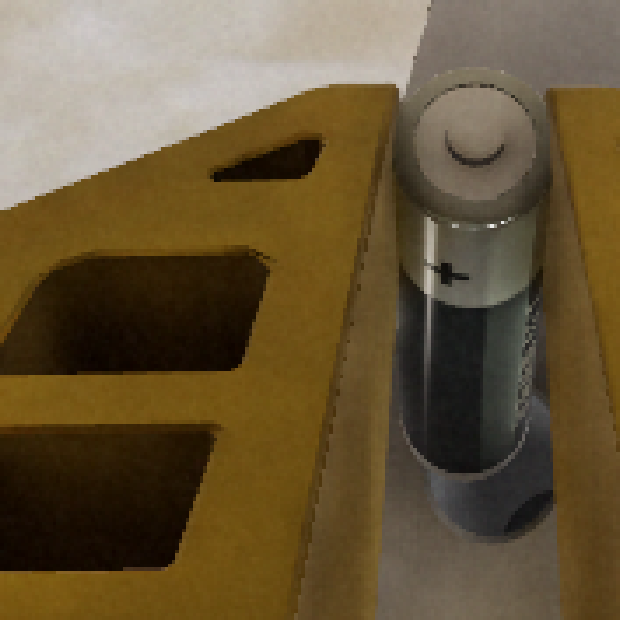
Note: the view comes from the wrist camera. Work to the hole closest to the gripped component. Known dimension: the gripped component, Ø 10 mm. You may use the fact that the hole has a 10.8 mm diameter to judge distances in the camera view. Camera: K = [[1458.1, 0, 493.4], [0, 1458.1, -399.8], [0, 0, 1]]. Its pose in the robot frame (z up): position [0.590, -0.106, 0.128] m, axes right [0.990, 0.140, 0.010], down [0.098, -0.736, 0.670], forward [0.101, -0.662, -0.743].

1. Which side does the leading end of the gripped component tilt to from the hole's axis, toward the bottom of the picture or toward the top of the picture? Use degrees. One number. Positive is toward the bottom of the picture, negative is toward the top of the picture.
0
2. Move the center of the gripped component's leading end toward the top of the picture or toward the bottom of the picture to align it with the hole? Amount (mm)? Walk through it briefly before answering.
Leading end at (465, 414), hole at (495, 457)
Gap along the axis ≈ 3.7 mm
Pushed straight in, it lands at (475, 431)
Its miss has a component of 27.9 px toward the top of the picture
Scale that way ≈ 13.92 px/mm
Offset = 27.9 / 13.92 = 2.0 mm
So: down, 2.0 mm
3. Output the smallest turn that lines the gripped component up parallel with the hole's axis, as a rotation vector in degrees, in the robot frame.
[0, 0, 14]
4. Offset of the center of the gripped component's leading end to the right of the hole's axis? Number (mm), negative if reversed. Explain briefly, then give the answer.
Leading end at (465, 414), hole at (495, 457)
Gap along the axis ≈ 3.7 mm
Pushed straight in, it lands at (475, 431)
Its miss has a component of 19.6 px to the left
Scale that way ≈ 12.39 px/mm
Offset = 19.6 / 12.39 = 1.6 mm
So: -1.6
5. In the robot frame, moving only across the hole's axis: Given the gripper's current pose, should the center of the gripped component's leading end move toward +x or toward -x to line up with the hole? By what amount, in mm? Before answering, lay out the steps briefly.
Move to the right ≈ 1.6 mm, along [0.94, 0.35, 0.01]
Move toward the bottom of the picture ≈ 2.0 mm, along [-0.01, 0.00, 1.00]
x: 1.6 × 0.94 + 2.0 × -0.01 = 1.5 mm
So: +x, 1.5 mm
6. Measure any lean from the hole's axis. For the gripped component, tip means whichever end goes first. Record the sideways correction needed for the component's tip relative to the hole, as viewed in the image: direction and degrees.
Right, 14°
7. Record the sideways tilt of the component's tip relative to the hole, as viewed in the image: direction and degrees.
Left, 14°
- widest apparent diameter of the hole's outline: 153 px
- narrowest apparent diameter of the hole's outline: 132 px
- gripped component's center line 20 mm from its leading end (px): (469, 306)
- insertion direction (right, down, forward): [0.21, 0.72, 0.66]
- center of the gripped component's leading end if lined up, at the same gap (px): (484, 441)
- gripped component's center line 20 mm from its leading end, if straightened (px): (399, 310)
